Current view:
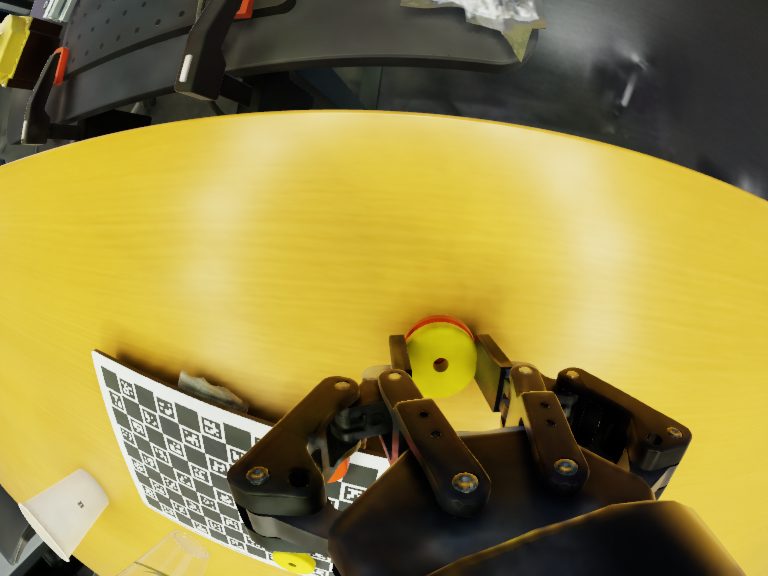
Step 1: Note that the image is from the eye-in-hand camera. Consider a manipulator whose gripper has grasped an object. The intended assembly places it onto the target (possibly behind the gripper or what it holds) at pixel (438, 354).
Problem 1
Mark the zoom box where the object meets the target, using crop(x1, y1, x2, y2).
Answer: crop(360, 300, 490, 430)
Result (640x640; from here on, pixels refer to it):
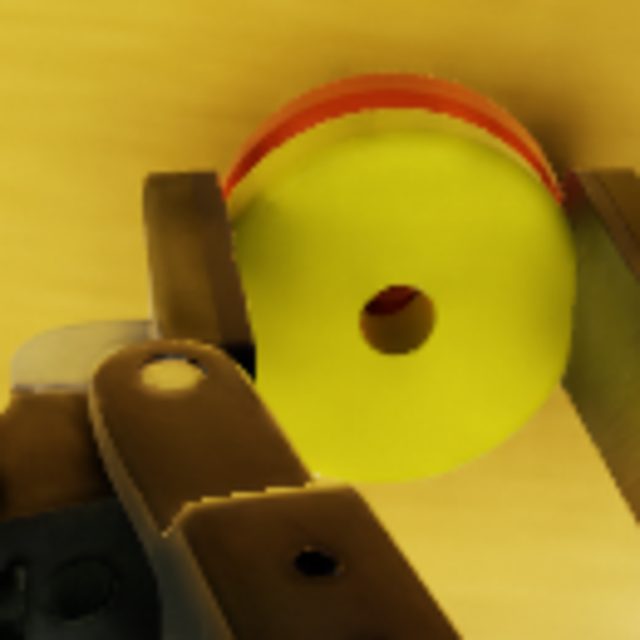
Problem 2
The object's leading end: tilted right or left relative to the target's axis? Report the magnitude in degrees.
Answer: Left, 10°
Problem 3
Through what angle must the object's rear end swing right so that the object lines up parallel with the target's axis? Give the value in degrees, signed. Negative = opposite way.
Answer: -10
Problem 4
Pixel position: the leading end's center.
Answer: (382, 282)
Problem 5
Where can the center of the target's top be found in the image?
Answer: (388, 270)
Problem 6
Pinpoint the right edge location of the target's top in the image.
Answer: (571, 268)
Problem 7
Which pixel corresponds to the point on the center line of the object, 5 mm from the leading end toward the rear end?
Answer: (391, 303)
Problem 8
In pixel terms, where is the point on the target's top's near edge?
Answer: (388, 96)
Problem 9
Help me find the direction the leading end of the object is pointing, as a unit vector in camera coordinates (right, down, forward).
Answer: [-0.02, -0.22, 0.98]
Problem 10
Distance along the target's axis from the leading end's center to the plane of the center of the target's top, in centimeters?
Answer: 0.33 cm
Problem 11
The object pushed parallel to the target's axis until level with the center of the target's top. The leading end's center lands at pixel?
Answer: (382, 269)
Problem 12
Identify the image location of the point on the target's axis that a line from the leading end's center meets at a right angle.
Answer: (388, 283)
